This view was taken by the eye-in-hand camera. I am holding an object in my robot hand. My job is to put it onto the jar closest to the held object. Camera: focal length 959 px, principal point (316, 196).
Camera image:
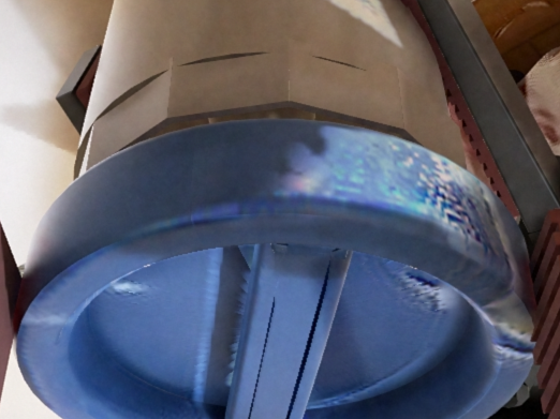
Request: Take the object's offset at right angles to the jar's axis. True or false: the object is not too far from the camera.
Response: True
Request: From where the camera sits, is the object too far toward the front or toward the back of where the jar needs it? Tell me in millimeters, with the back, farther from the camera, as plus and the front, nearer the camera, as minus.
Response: -5.4 mm
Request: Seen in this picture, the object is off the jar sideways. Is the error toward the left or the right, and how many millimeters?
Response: Toward the right, 1.2 mm
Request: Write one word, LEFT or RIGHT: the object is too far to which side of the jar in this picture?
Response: RIGHT
